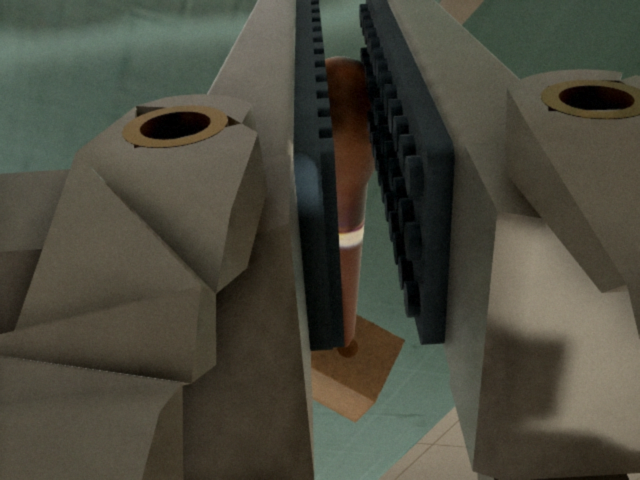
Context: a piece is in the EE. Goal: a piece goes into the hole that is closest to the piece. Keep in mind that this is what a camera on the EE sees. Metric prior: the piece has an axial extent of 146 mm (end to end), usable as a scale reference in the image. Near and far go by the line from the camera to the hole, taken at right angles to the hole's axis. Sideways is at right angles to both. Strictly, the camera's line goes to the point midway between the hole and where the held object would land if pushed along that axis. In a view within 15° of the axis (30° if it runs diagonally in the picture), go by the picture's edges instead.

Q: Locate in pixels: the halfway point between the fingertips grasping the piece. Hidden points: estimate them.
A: (341, 58)
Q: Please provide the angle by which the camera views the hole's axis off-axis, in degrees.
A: 17
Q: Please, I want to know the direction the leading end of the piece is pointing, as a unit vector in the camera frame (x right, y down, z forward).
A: [0.04, 0.39, 0.92]
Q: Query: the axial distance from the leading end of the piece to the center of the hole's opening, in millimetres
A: 16
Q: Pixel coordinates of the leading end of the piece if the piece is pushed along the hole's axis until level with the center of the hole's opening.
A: (338, 354)
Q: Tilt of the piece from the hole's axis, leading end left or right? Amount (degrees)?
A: 7° right
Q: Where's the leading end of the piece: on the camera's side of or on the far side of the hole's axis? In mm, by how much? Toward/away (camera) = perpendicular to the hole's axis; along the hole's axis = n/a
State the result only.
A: 4 mm to the camera's side
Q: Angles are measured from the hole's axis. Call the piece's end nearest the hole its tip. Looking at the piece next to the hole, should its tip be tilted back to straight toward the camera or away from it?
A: Its tip should be tilted back toward the camera.
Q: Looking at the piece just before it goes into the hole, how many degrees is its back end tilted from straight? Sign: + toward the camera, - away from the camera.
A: +4°
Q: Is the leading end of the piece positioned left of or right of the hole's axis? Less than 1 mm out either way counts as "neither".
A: left
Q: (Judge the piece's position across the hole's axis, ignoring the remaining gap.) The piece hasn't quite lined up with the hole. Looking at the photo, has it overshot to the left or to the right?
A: It has overshot to the left.
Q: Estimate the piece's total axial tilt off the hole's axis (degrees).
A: 8
